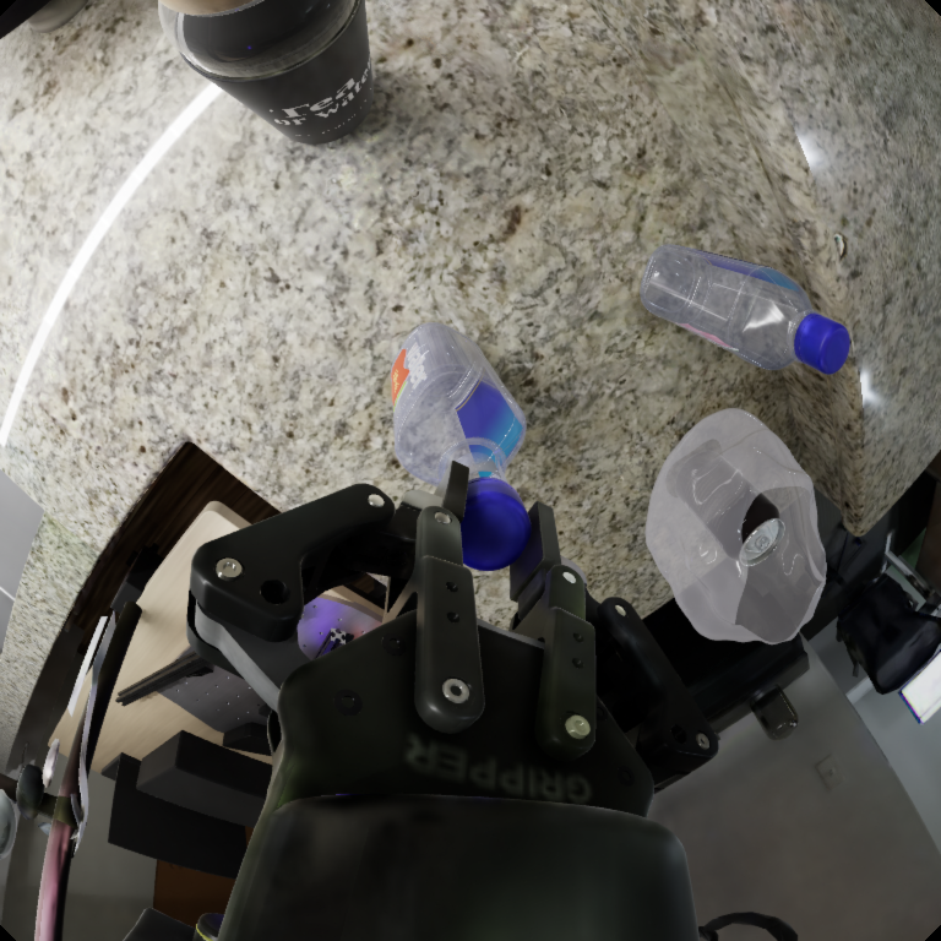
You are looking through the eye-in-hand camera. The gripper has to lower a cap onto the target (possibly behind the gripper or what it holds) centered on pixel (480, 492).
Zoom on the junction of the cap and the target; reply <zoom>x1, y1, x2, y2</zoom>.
<zoom>420, 410, 620, 610</zoom>
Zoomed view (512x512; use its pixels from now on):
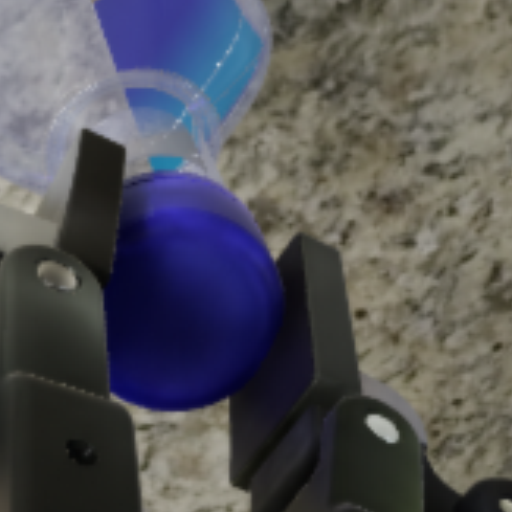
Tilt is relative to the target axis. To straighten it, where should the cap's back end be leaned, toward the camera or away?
It should be leaned away from the camera.
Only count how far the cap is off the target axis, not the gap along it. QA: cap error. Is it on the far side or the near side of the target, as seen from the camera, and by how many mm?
Near side, 3.8 mm
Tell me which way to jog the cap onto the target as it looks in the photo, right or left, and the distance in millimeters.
Right, 1.2 millimeters
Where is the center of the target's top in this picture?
(154, 210)
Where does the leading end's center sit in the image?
(165, 267)
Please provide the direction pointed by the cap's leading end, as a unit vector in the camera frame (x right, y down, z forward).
[-0.06, -0.24, 0.97]
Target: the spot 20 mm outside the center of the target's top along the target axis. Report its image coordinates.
(178, 283)
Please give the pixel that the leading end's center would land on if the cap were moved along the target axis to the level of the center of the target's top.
(141, 195)
